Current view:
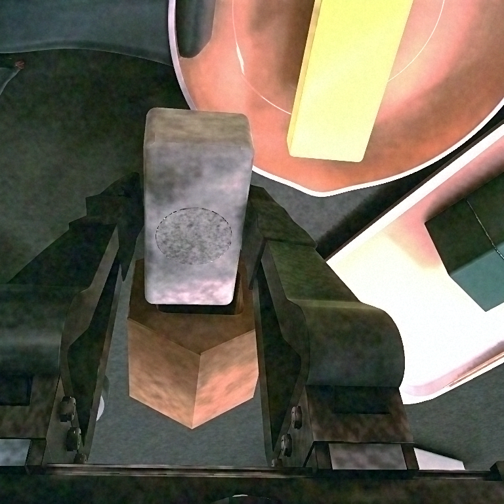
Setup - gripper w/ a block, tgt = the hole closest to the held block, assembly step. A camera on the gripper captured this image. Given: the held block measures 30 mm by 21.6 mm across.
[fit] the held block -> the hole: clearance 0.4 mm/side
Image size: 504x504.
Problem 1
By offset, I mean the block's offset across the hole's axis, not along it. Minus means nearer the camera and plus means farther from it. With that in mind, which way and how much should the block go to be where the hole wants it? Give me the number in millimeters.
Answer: +1.8 mm
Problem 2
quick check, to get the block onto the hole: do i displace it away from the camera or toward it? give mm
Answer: away from the camera, 1.8 mm
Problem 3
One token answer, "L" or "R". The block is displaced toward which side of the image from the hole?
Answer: L
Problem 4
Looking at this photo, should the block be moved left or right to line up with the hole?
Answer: It should be moved right.
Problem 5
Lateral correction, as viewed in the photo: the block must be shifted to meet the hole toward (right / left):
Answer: Right
